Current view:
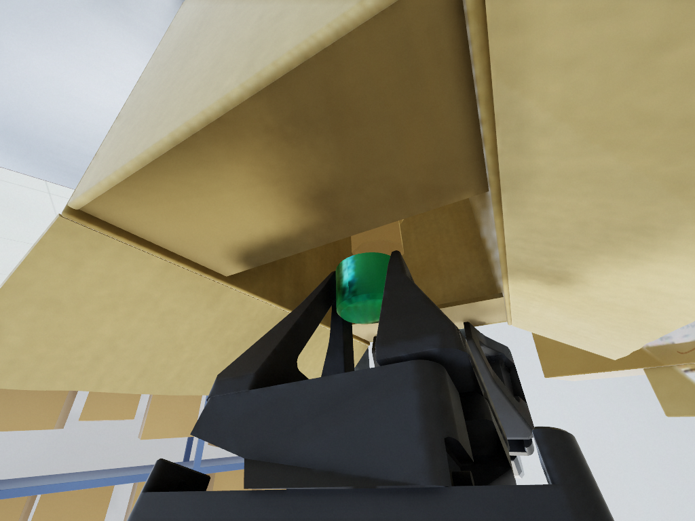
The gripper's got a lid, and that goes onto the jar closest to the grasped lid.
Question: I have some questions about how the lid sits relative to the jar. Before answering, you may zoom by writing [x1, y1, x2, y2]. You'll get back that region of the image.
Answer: [310, 240, 430, 360]
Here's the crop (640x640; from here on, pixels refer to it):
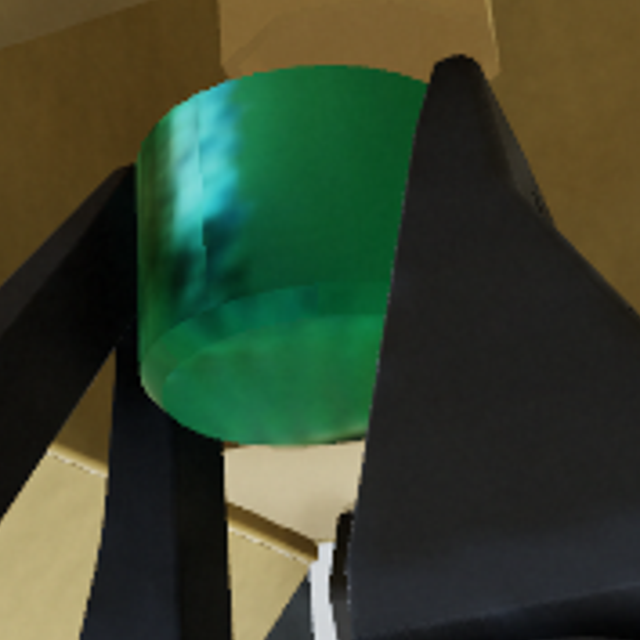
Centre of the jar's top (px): (362, 70)
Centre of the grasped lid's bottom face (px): (304, 161)
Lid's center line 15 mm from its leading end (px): (320, 303)
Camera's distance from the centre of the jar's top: 14.4 cm
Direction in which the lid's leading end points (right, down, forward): [-0.06, -0.82, 0.56]
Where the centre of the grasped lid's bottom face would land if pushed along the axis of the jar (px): (299, 91)
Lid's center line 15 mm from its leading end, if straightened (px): (315, 310)
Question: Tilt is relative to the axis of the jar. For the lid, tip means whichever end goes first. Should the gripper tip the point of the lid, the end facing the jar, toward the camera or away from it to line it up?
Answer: Toward the camera
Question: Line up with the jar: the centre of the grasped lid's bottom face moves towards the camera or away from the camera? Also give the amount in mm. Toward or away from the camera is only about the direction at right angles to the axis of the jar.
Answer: 3.1 mm towards
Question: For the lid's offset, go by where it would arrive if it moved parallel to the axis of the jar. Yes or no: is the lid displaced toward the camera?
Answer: No
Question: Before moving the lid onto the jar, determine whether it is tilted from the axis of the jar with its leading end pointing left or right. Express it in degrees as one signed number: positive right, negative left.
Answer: -2
